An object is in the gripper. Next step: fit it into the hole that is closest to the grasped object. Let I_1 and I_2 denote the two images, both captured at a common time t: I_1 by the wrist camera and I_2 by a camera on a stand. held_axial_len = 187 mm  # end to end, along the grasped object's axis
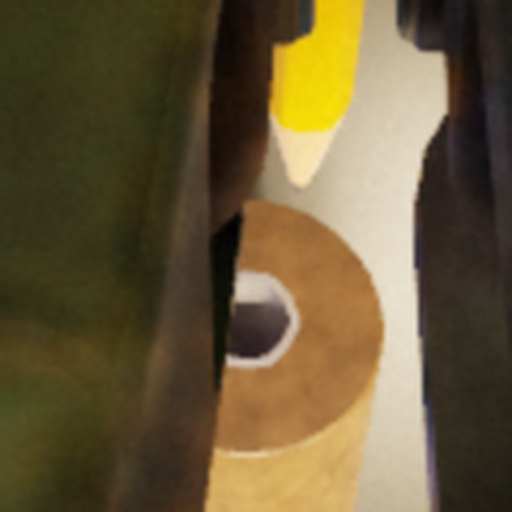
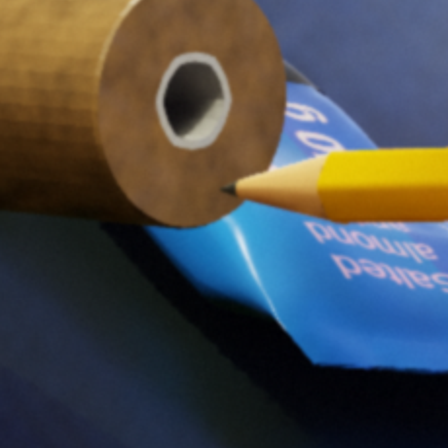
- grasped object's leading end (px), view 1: (298, 191)
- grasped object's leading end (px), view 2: (221, 189)
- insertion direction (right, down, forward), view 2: [-0.76, -0.05, 0.65]

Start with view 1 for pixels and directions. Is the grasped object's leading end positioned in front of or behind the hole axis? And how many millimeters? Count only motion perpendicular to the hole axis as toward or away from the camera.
8.2 mm behind

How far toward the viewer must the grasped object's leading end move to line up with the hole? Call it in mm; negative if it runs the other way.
8.2
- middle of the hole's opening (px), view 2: (193, 100)
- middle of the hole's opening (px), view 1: (245, 318)

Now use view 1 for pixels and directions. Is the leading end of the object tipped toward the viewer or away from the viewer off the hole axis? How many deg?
5° away

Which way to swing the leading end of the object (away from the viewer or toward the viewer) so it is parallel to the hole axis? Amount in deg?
5° toward
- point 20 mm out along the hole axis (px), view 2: (335, 112)
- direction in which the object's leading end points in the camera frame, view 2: [-0.76, 0.03, 0.64]
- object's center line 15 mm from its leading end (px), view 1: (306, 106)
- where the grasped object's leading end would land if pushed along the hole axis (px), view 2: (159, 183)
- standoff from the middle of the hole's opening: 8.9 mm
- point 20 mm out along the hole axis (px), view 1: (252, 200)
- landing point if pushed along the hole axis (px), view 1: (293, 242)
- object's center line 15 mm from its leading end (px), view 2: (330, 187)

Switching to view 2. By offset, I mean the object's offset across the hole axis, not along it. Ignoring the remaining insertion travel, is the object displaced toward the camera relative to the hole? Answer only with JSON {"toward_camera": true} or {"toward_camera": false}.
{"toward_camera": true}

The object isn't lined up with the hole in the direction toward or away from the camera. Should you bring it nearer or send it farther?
Farther
